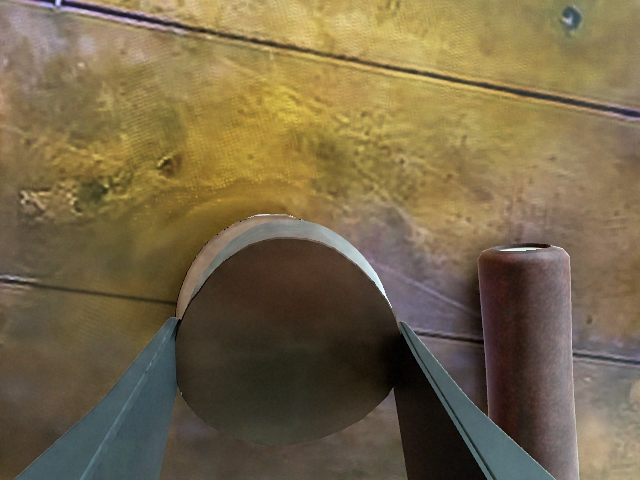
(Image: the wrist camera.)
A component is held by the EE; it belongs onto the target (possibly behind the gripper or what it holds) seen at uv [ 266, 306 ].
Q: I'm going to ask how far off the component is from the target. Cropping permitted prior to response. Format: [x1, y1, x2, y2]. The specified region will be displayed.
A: [80, 110, 450, 480]
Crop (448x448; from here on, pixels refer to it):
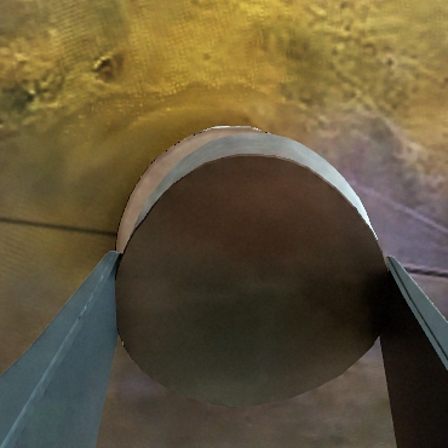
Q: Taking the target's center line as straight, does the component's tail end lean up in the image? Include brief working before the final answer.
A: Leading end at (250, 253)
10 mm back along its center line: (250, 274)
If it were straight, that would be at (251, 264)
The difference has a component of 9.9 px down in the image
At about 4.01 px/mm, that's 9.9 / 4.01 = 2.5 mm
Its tail end leans asin(2.5 / 10) = 14° that way, so its leading end points up in the image
Answer: No
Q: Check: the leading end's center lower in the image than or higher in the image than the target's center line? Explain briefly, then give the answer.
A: Leading end at (250, 253), target at (226, 238)
Gap along the axis ≈ 21.5 mm
Pushed straight on, it lands at (249, 234)
Its miss has a component of 2.9 px up in the image
Scale that way ≈ 3.25 px/mm
Offset = 2.9 / 3.25 = 0.9 mm
Answer: Higher
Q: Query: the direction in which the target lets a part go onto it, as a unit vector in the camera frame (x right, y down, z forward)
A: [-0.09, -0.09, 0.99]
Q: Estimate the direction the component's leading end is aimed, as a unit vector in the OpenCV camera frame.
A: [-0.07, -0.33, 0.94]
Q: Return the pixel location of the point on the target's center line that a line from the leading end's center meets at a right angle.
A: (224, 257)
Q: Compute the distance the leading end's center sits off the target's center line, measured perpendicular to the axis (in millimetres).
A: 7.0
